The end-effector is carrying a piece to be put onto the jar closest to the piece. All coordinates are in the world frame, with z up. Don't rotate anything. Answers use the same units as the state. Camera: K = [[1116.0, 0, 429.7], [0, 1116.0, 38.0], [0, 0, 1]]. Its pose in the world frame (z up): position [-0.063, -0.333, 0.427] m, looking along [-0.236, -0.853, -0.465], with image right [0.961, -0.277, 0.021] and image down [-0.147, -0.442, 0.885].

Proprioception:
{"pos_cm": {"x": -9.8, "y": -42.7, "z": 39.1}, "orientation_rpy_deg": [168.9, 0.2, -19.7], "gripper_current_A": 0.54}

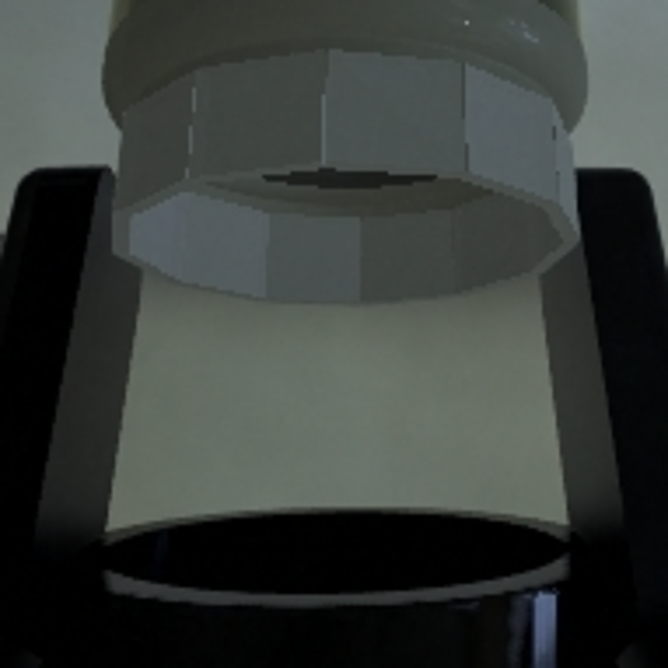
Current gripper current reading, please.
0.54 A

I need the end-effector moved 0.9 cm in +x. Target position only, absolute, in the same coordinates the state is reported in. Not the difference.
{"x": -8.9, "y": -42.7, "z": 39.1}

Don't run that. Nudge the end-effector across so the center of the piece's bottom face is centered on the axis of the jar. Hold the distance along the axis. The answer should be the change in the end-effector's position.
{"x": 0.3, "y": 0.8, "z": 0.0}
